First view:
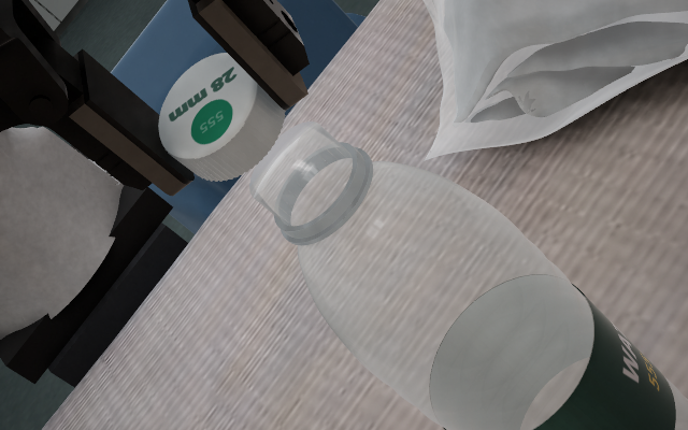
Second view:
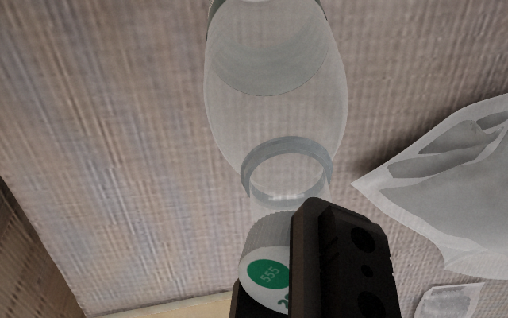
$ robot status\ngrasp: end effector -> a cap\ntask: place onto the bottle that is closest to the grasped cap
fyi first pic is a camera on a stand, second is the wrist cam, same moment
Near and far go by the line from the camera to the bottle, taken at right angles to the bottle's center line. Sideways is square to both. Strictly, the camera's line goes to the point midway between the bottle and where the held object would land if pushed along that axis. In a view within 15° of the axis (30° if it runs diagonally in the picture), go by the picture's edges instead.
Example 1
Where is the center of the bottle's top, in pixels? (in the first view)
(286, 160)
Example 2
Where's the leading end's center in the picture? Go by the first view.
(235, 127)
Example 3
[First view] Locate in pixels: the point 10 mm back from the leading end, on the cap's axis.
(212, 108)
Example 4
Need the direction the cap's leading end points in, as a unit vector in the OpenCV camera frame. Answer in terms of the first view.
[0.50, 0.42, 0.75]
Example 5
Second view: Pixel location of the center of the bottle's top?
(291, 208)
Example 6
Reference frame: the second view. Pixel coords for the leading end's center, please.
(300, 248)
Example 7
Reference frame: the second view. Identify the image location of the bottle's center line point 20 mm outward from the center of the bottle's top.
(300, 261)
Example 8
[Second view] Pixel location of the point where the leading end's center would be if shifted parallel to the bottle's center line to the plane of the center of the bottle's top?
(292, 203)
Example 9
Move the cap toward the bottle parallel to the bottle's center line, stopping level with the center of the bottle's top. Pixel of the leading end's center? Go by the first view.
(280, 167)
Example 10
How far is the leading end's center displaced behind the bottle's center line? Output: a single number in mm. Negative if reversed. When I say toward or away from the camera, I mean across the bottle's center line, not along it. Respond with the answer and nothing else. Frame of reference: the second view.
-2.4
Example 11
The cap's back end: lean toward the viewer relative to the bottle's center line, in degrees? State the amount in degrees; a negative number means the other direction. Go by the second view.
6.7
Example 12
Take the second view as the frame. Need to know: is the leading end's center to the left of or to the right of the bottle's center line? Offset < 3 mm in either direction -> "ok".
ok
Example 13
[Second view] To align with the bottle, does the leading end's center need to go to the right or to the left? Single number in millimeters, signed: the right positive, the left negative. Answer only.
-0.5
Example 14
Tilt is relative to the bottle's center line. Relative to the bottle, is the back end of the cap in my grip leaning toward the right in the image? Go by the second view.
No
